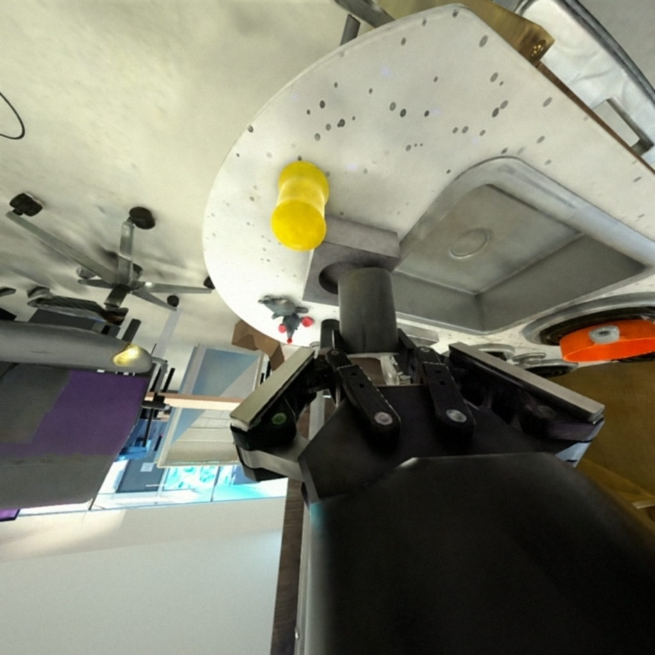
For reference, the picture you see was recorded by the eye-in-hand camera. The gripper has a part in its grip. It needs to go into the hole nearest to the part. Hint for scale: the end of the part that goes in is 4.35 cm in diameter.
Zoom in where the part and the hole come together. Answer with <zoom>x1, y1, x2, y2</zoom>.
<zoom>300, 210, 490, 400</zoom>
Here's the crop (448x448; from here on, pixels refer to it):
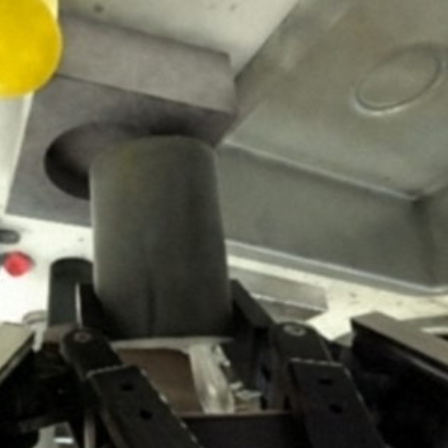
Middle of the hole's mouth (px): [104, 165]
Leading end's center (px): [151, 166]
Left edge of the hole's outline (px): [44, 169]
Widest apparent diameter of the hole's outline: 123 px
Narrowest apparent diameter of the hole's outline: 80 px
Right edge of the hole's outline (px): [166, 162]
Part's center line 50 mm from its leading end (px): [162, 307]
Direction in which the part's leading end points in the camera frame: [-0.03, -0.98, 0.21]
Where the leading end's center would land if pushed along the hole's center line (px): [150, 149]
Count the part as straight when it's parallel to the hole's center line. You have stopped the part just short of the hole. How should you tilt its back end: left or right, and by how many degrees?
Left, 2°
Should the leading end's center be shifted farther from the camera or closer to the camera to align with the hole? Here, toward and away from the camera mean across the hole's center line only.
Farther
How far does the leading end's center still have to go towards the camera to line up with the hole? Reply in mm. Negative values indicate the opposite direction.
-7.7
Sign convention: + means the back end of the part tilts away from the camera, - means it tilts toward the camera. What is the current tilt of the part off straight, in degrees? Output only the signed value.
+15
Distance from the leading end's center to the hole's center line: 18.5 mm
